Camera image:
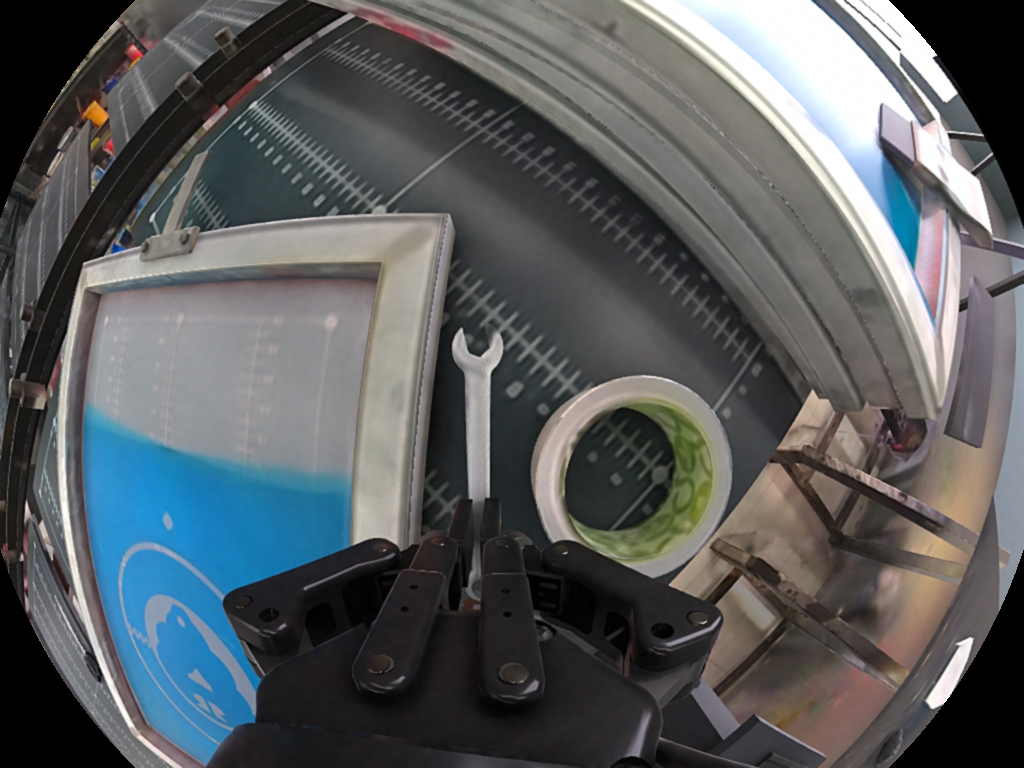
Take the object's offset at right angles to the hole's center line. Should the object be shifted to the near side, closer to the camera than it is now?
No
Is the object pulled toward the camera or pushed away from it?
pulled
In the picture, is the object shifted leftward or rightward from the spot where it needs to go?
It's shifted leftward.
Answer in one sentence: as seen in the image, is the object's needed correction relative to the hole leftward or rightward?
Its needed correction is rightward.
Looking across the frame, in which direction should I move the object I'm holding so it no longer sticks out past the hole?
To the right.
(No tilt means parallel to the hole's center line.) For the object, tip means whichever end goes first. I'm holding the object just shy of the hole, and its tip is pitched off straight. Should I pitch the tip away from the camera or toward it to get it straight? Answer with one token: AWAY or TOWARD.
TOWARD
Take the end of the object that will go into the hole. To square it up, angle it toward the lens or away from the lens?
Toward the lens
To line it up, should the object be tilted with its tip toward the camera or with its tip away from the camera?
Tilt it 10° with its tip toward the camera.
